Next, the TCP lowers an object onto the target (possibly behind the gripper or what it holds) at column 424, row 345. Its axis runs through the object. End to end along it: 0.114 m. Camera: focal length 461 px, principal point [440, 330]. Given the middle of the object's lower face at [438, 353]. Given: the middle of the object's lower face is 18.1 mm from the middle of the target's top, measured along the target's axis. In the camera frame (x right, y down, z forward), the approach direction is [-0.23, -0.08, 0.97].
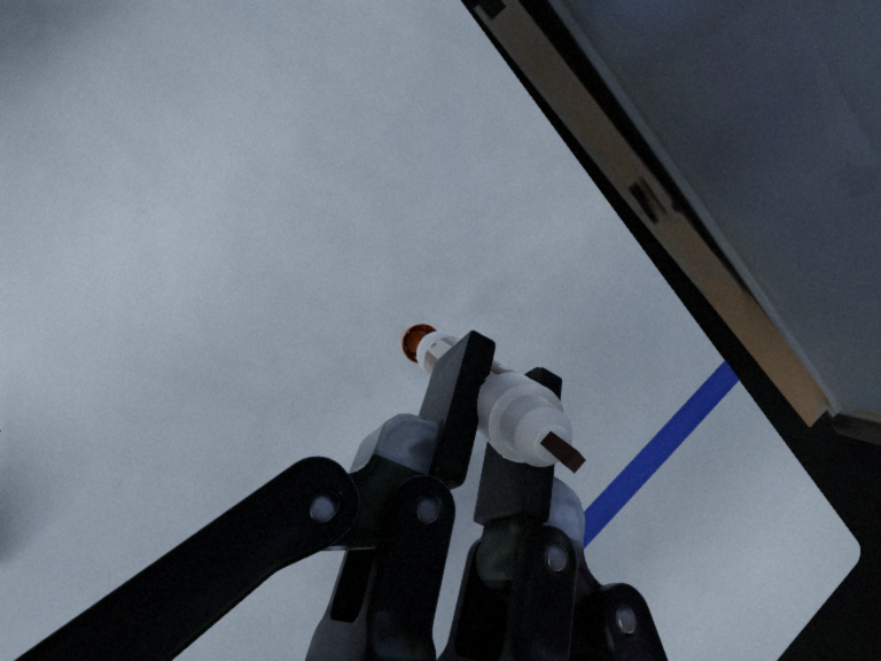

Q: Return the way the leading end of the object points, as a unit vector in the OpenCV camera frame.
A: [-0.21, -0.11, 0.97]
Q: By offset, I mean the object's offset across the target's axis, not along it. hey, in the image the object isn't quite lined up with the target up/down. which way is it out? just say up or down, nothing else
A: down
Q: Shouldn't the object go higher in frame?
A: Yes
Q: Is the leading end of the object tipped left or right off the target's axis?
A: Right
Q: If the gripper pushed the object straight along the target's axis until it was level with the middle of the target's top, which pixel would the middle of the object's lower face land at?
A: [428, 348]
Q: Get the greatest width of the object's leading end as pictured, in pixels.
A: 45 px
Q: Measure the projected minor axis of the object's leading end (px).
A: 43 px
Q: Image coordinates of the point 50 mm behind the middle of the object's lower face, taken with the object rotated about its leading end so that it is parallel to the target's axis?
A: [476, 373]
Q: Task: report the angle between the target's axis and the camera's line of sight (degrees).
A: 13°
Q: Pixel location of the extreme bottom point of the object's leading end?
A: [438, 375]
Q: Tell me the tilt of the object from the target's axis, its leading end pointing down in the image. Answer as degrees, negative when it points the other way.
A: -2
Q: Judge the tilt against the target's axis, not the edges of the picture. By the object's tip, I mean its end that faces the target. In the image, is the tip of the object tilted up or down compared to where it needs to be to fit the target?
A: up
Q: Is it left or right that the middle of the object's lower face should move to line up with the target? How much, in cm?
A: Left, 0.20 cm
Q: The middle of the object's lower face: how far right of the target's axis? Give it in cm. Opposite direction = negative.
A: 0.20
